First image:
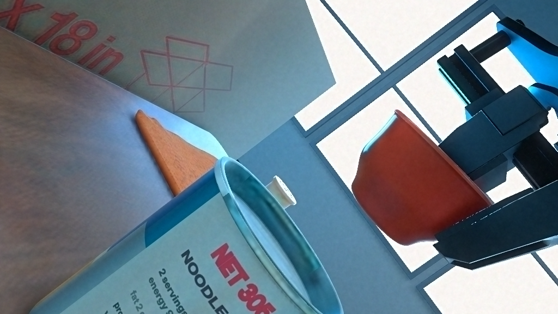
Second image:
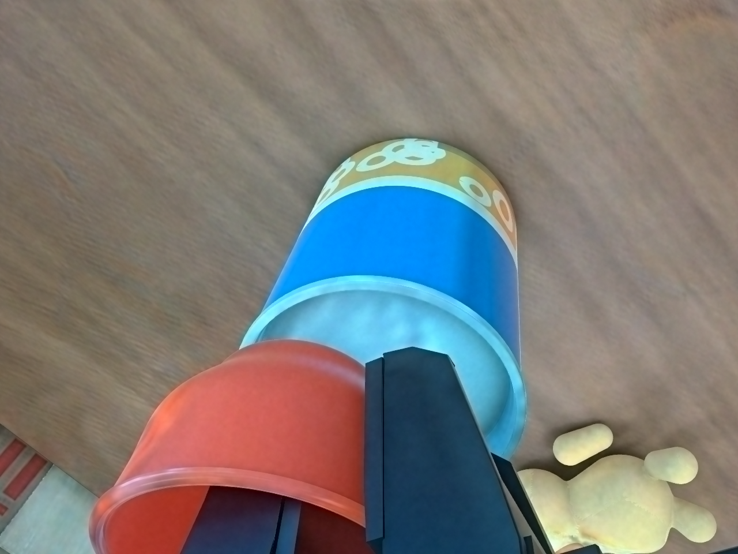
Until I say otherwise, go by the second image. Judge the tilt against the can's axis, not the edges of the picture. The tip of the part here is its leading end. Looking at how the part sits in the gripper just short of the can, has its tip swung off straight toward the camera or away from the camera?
Its tip has swung 9° toward the camera.
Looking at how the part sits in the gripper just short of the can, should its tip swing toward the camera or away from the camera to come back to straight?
Its tip should swing 9° away from the camera.
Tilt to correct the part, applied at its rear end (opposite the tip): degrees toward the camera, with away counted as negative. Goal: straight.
9°
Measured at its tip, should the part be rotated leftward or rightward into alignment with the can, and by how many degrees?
Rightward, 4°
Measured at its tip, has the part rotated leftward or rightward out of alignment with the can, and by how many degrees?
Leftward, 4°
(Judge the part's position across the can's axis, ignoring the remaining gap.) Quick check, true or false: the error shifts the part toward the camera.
True
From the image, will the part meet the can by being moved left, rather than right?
No
